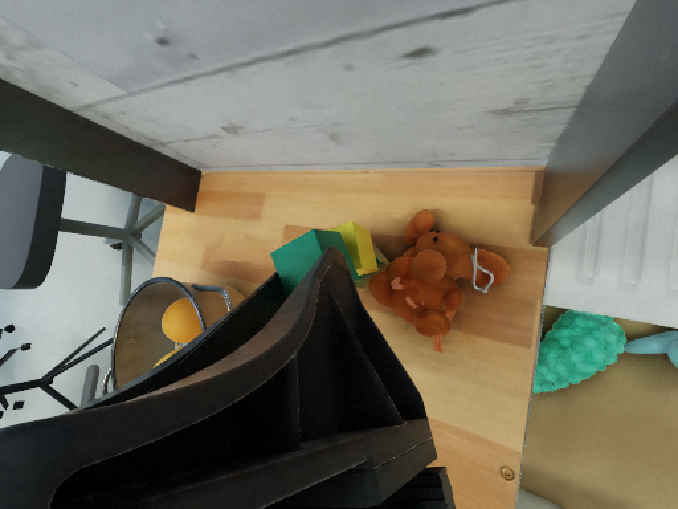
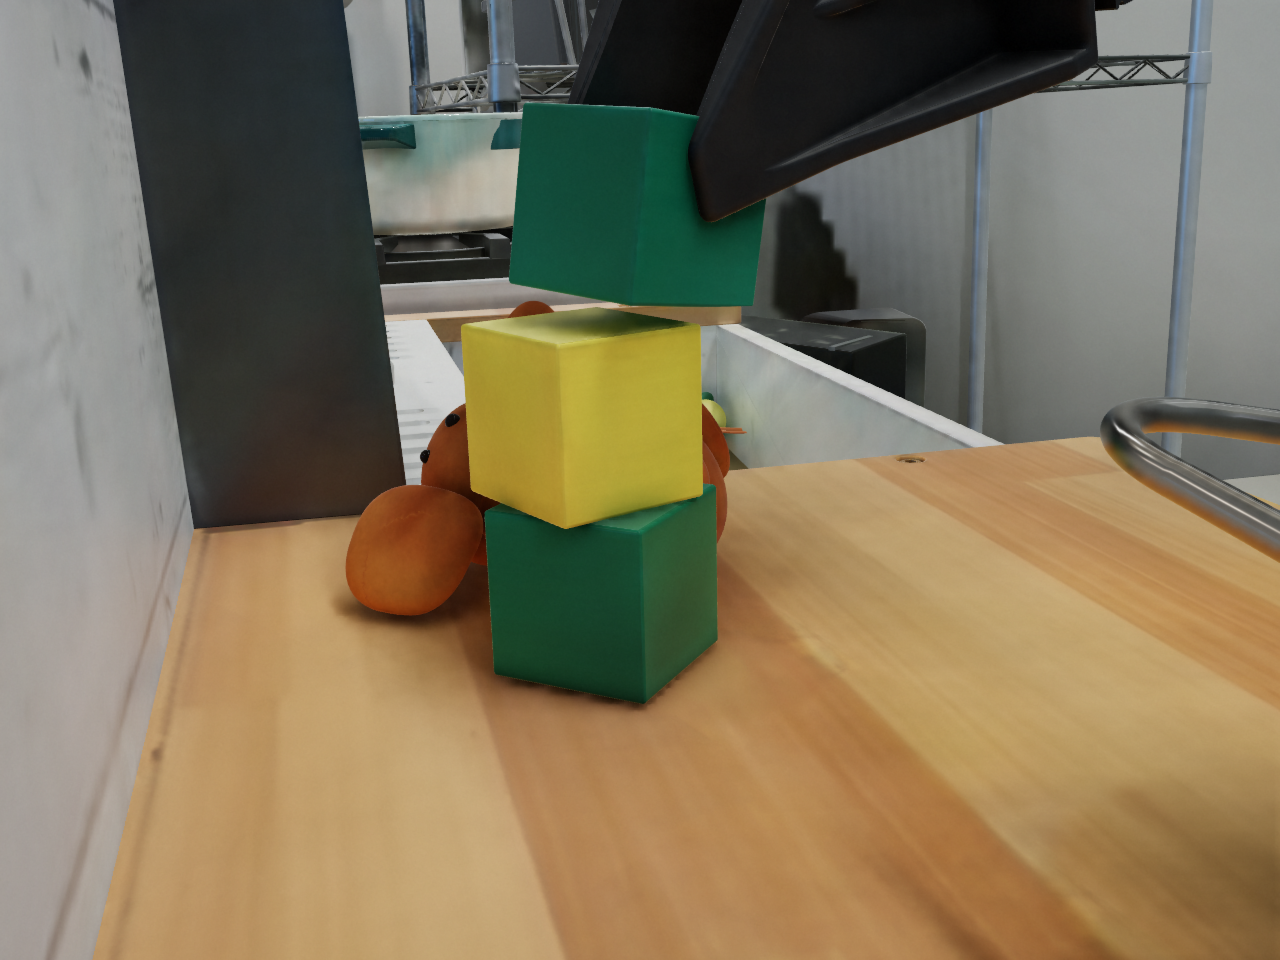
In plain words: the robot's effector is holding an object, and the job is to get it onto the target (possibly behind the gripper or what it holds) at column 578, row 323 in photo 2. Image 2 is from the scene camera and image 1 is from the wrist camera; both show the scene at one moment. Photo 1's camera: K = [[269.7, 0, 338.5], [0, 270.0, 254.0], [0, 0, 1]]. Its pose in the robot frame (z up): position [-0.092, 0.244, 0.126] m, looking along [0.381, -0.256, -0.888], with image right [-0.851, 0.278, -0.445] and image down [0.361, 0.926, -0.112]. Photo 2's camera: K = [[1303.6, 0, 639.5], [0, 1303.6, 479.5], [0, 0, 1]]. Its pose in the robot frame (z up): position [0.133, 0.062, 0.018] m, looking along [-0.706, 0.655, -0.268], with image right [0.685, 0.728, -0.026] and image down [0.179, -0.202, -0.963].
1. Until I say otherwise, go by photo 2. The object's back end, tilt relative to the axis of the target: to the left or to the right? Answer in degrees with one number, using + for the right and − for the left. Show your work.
Leading end at (631, 296)
20 mm back along its center line: (643, 172)
If it were straight, that would be at (627, 172)
The difference has a component of 16.3 px to the right
At about 6.19 px/mm, that's 16.3 / 6.19 = 2.6 mm
Its back end leans asin(2.6 / 20) = 7° that way, so its leading end points to the left
So: 7
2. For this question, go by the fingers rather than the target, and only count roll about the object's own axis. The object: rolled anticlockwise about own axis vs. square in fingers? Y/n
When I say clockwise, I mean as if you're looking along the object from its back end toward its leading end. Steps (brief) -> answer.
Across its leading end, its midline runs from (572, 285) to (695, 307)
Square in the fingers, that would run from (574, 285) to (692, 307)
So it's rolled about 3° anticlockwise
So: Yes
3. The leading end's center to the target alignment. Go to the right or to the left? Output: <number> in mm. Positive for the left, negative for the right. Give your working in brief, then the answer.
Leading end at (631, 296), target at (578, 323)
Gap along the axis ≈ 3.9 mm
Pushed straight on, it lands at (631, 320)
Its miss has a component of 52.9 px to the right
Scale that way ≈ 6.06 px/mm
Offset = 52.9 / 6.06 = 8.7 mm
So: 8.7
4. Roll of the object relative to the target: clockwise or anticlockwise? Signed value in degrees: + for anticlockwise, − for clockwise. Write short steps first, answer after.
Across its leading end, its midline runs from (572, 285) to (695, 307)
Matched to the target, that would run from (581, 286) to (685, 307)
So it's rolled about 9° anticlockwise
So: 9
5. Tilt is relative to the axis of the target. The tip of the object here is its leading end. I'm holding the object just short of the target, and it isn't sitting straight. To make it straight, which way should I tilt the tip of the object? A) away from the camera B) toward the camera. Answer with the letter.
A
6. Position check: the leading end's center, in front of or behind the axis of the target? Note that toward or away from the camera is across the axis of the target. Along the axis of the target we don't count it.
Behind
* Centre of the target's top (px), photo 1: (334, 250)
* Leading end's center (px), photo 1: (329, 265)
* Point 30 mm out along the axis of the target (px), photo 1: (306, 242)
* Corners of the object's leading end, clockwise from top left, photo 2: (506, 283), (631, 287), (754, 309), (630, 306)
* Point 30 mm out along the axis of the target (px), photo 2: (571, 134)
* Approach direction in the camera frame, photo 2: [0.03, 0.96, 0.27]
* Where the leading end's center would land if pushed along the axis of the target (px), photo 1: (332, 265)
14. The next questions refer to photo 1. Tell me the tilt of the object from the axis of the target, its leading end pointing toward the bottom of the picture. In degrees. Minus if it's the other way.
-8
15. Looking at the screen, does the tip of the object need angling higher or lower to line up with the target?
Lower
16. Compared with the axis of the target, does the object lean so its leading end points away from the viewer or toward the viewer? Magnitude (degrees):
2° away
